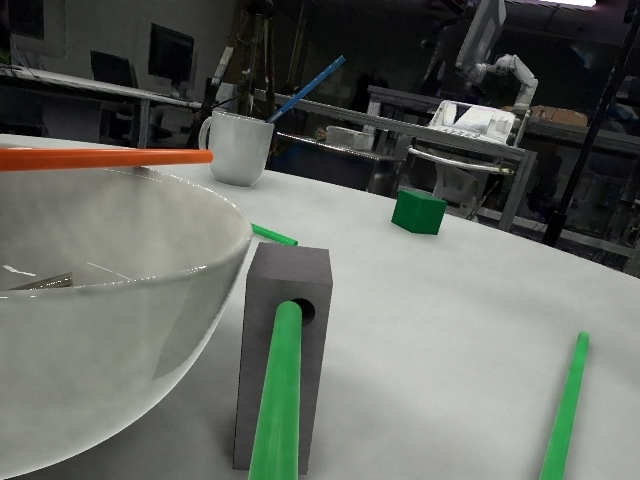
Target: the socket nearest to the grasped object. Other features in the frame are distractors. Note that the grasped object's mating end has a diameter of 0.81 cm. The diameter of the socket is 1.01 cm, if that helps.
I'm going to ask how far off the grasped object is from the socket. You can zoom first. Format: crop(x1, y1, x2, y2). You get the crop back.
crop(230, 280, 330, 380)
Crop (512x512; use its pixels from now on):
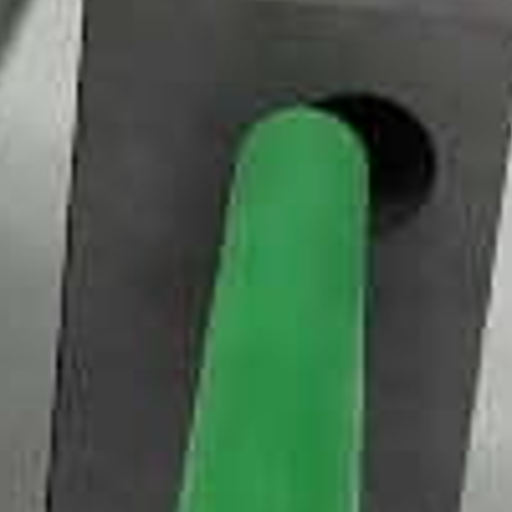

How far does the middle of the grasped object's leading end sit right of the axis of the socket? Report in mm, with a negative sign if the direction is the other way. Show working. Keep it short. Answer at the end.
Leading end at (302, 168), socket at (355, 167)
Gap along the axis ≈ 0.5 mm
Pushed straight in, it lands at (302, 164)
Its miss has a component of 53.1 px left
Scale that way ≈ 16.12 px/mm
Offset = 53.1 / 16.12 = 3.3 mm
So: -3.3

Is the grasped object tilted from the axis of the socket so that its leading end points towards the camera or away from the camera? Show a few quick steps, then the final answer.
If it were straight, the grasped object would be seen about 27° from end-on
It's seen about 24° from end-on
Its back end leans 27 - 24 = 3° towards the camera, so its leading end points away from the camera
So: Away

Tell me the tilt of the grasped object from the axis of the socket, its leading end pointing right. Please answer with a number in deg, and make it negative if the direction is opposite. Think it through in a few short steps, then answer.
Leading end at (302, 168)
30 mm back along its center line: (278, 423)
If it were straight, that would be at (273, 449)
The difference has a component of 3.9 px right
At about 20.65 px/mm, that's 3.9 / 20.65 = 0.2 mm
Its back end leans asin(0.2 / 30) = 0° that way
So: 0
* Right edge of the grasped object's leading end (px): (367, 172)
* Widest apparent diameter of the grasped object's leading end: 131 px
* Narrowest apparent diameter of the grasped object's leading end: 121 px
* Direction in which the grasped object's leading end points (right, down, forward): [-0.03, -0.25, 0.97]
